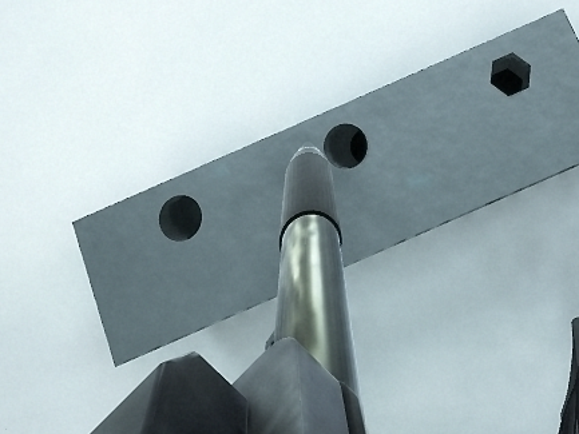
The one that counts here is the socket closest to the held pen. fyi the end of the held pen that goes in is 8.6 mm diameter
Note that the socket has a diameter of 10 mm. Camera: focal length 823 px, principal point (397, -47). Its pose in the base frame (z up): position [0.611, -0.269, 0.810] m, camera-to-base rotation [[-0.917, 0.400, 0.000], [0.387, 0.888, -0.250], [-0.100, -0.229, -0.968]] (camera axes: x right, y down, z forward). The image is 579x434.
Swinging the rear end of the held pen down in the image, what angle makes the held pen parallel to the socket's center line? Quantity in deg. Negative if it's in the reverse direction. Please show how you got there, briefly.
Leading end at (307, 146)
50 mm back along its center line: (309, 207)
If it were straight, that would be at (243, 146)
The difference has a component of 61.3 px down in the image
At about 6.48 px/mm, that's 61.3 / 6.48 = 9.5 mm
Its rear end leans asin(9.5 / 50) = 11° that way, so its leading end points up in the image
Answer: -11
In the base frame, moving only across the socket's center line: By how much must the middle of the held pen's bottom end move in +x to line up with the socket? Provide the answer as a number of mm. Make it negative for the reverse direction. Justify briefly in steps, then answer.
Move right ≈ 7.3 mm, along [-0.92, 0.39, 0.00]
Move down in the image ≈ -0.1 mm, along [0.39, 0.92, 0.00]
x: 7.3 × -0.92 + -0.1 × 0.39 = -6.8 mm
Answer: -6.8
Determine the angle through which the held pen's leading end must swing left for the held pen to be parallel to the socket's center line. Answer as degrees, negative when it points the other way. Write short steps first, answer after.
Leading end at (307, 146)
50 mm back along its center line: (309, 207)
If it were straight, that would be at (243, 146)
The difference has a component of 64.7 px right
At about 6.14 px/mm, that's 64.7 / 6.14 = 10.5 mm
Its rear end leans asin(10.5 / 50) = 12° that way, so its leading end points left
Answer: -12
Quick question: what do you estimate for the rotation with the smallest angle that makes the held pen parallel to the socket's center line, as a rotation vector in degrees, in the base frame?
[15, 7, 0]
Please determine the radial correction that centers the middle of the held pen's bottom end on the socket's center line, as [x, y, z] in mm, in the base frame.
[-6.7, 2.7, 0.0]
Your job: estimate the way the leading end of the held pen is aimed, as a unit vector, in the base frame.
[0.12, -0.26, -0.96]
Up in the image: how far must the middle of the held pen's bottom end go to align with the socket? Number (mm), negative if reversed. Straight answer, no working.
0.1
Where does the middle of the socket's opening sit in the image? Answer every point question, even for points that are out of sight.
(345, 146)
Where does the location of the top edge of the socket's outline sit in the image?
(345, 123)
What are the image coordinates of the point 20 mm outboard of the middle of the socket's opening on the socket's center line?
(329, 146)
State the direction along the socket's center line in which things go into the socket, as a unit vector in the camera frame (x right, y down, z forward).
[0.10, 0.23, 0.97]
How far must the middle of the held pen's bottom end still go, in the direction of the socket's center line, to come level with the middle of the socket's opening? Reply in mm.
Can't tell exactly from nearly end-on: roughly 0 to 11 mm. A side view would help.
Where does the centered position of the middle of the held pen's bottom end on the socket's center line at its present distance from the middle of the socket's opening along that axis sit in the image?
(340, 146)
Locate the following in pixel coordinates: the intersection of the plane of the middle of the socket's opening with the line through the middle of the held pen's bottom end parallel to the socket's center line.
(313, 146)
